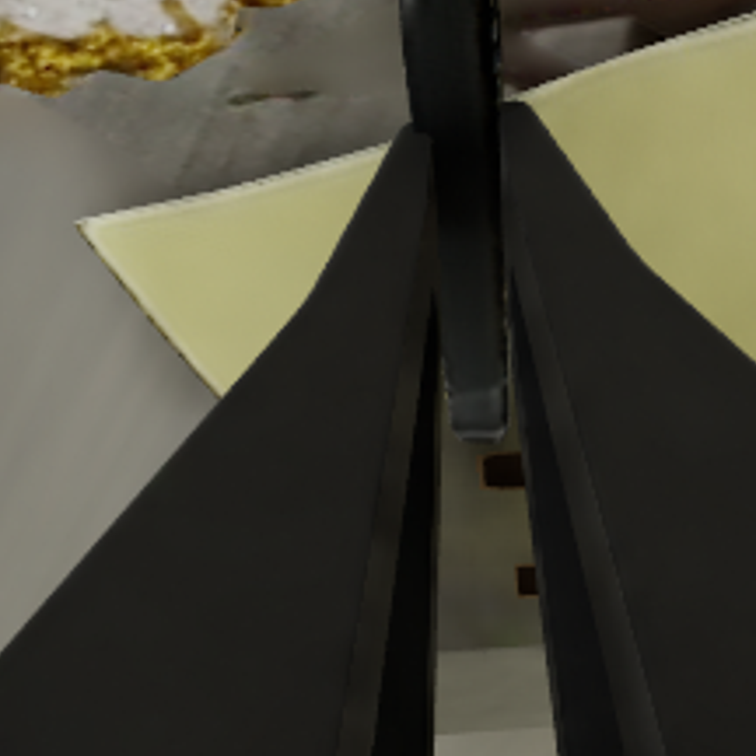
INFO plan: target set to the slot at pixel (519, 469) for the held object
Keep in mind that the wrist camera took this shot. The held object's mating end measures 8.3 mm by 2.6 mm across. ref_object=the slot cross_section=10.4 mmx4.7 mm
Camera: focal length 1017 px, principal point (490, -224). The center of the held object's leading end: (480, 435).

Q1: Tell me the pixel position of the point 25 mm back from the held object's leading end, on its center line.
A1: (475, 339)
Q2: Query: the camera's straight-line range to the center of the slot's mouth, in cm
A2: 17.7 cm
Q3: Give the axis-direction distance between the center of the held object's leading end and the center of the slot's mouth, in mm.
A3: 10.5
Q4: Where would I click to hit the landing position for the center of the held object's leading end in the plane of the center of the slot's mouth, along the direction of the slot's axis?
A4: (477, 480)
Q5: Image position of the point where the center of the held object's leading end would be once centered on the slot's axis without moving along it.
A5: (524, 425)
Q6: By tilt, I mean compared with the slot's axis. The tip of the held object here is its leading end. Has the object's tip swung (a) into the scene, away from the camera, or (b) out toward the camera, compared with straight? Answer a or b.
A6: a
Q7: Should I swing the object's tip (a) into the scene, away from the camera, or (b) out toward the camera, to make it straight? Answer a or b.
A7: b
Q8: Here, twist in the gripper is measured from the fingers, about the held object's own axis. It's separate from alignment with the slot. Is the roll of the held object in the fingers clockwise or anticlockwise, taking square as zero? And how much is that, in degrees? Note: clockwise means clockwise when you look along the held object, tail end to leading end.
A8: 8 deg clockwise
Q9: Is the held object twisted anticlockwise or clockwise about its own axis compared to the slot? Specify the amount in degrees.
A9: 8 deg clockwise
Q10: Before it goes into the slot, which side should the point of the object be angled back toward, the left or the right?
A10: It should be angled back toward the left.
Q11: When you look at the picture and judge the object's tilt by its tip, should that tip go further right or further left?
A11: The tip should go further left.
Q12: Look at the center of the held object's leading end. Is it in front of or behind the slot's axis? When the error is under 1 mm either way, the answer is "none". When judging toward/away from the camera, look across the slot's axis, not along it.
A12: in front
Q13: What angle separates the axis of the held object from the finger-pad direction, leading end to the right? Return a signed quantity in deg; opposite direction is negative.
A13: 0
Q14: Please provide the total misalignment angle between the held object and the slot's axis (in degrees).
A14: 8
